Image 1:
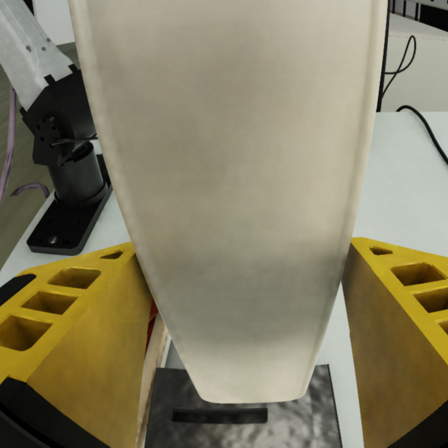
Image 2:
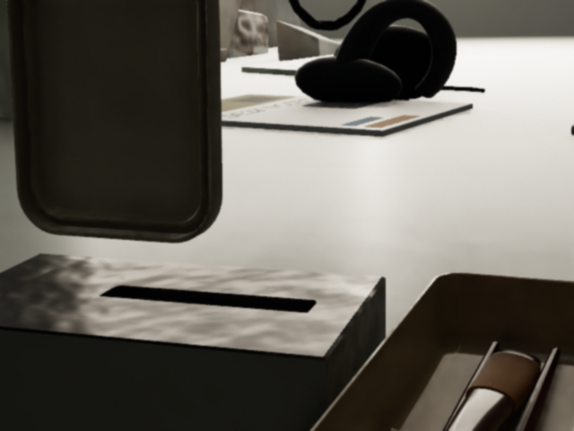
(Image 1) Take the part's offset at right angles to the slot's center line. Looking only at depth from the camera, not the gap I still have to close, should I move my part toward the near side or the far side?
Toward the near side.
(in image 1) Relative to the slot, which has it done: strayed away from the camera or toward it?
away
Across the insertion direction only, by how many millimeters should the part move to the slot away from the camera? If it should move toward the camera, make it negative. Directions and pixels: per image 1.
-2.2 mm
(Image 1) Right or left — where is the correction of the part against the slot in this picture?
Left
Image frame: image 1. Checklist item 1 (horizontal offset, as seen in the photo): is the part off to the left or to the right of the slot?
Right
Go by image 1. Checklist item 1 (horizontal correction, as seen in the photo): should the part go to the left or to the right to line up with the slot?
Left
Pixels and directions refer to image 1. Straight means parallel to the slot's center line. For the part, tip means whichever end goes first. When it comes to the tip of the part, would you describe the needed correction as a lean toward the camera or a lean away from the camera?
Toward
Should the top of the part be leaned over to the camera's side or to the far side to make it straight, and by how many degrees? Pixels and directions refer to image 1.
To the far side, 3 degrees.
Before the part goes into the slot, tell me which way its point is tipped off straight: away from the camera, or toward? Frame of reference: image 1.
Away
